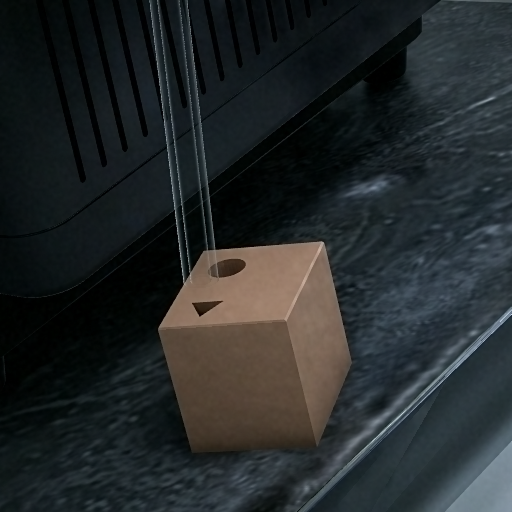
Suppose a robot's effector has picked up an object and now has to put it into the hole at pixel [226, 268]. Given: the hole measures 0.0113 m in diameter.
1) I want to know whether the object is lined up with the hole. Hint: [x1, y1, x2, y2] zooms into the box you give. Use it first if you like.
[110, 160, 300, 350]
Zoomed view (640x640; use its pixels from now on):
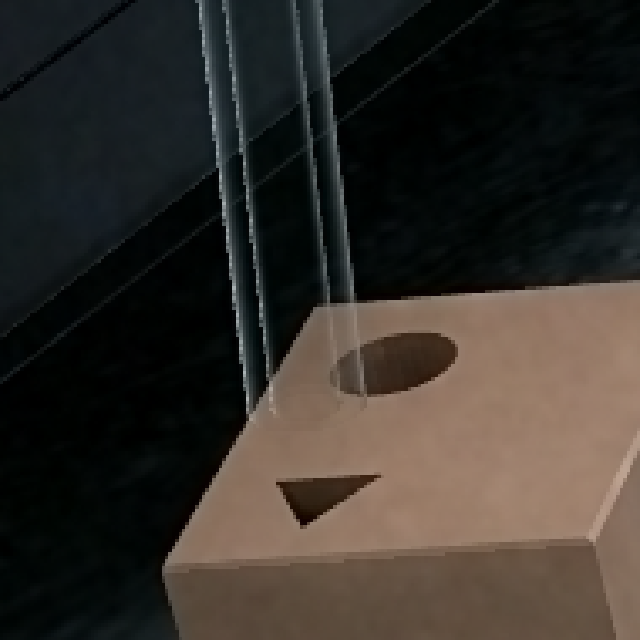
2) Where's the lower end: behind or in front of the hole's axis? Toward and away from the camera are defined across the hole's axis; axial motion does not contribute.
In front
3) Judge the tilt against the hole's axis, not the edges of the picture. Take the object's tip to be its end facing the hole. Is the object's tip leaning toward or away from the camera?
It's leaning toward the camera.
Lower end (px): x=307, y=408
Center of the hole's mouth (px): x=393, y=364
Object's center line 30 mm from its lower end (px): x=268, y=80
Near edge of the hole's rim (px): x=401, y=391
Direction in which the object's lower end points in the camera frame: [0.10, 0.92, 0.39]
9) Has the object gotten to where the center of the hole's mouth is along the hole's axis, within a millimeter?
Yes
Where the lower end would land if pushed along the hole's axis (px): x=309, y=416
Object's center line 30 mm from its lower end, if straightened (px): x=224, y=93
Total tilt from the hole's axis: 8°
